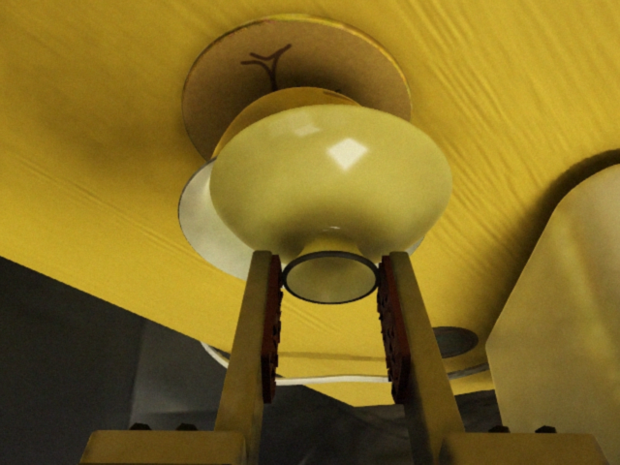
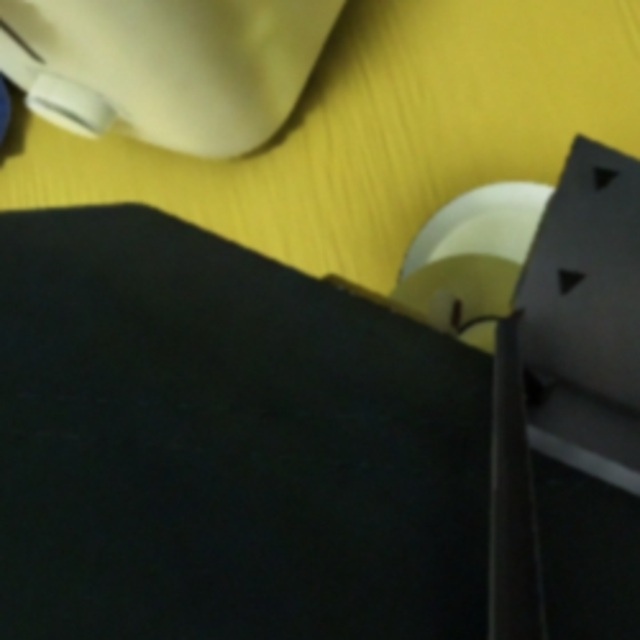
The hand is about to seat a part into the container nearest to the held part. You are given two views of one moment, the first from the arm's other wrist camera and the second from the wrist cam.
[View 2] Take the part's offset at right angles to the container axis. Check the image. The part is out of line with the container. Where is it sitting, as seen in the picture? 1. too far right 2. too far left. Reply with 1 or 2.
2
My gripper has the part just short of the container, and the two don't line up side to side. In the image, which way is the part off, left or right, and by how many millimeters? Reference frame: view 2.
Left, 18.0 mm
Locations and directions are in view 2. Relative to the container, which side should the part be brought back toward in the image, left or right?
Right
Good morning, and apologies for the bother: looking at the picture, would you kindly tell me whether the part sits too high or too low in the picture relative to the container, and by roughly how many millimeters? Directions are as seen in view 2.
Too low, by 21.5 mm
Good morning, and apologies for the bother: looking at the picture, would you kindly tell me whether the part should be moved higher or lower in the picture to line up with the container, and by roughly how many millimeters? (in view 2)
Higher, by 21.5 mm
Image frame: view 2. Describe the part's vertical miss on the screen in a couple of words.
Too far down
